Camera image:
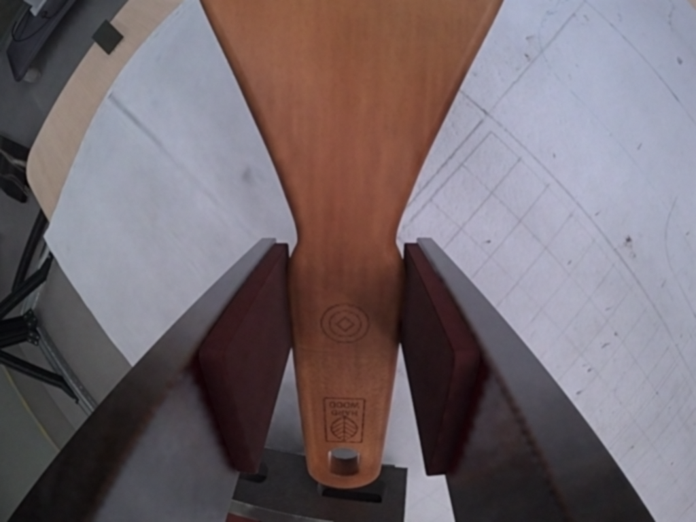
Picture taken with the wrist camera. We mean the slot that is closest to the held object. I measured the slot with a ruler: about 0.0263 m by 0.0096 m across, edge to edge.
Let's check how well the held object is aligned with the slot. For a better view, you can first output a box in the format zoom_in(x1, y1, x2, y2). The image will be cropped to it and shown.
zoom_in(250, 282, 490, 522)
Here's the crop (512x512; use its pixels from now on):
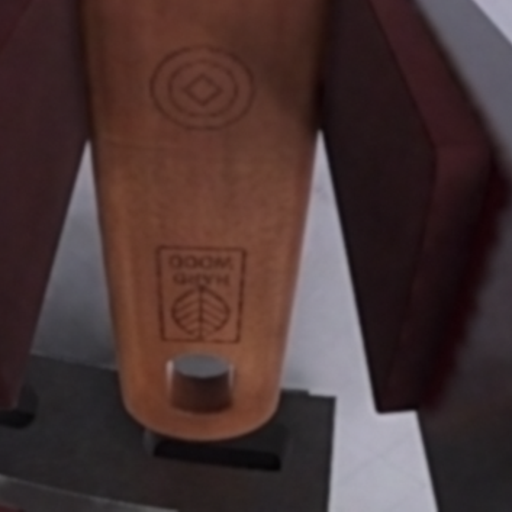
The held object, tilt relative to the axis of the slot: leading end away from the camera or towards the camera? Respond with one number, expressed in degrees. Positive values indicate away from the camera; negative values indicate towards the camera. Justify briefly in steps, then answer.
Leading end at (200, 424)
50 mm back along its center line: (202, 246)
If it were straight, that would be at (200, 303)
The difference has a component of 60.2 px away from the camera
At about 6.92 px/mm, that's 60.2 / 6.92 = 8.7 mm
Its back end leans asin(8.7 / 50) = 10° that way, so its leading end points towards the camera
Answer: -10
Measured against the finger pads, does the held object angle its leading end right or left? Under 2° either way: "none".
none
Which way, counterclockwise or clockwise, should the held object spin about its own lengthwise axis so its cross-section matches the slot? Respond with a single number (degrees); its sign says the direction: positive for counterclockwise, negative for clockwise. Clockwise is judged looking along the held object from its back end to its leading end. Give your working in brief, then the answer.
Across its leading end, its midline runs from (166, 423) to (234, 425)
Matched to the slot, that would run from (166, 420) to (233, 428)
So it's rolled about 6° counterclockwise
Answer: -6
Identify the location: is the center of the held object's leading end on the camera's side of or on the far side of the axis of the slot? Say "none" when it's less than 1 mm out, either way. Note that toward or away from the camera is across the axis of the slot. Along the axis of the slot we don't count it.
Far side
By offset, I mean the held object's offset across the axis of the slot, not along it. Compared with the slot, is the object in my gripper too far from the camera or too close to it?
It's too far from the camera.
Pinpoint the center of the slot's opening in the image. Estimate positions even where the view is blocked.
(218, 441)
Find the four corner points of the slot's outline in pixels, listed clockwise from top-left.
(149, 407), (294, 424), (289, 473), (140, 454)
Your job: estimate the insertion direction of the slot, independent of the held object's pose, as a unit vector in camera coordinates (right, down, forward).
[-0.01, 0.82, 0.58]
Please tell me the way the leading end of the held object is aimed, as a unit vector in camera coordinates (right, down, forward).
[-0.01, 0.90, 0.43]
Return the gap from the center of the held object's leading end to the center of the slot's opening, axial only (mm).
3.2 mm
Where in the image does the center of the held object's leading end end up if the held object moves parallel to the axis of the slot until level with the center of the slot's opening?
(200, 429)
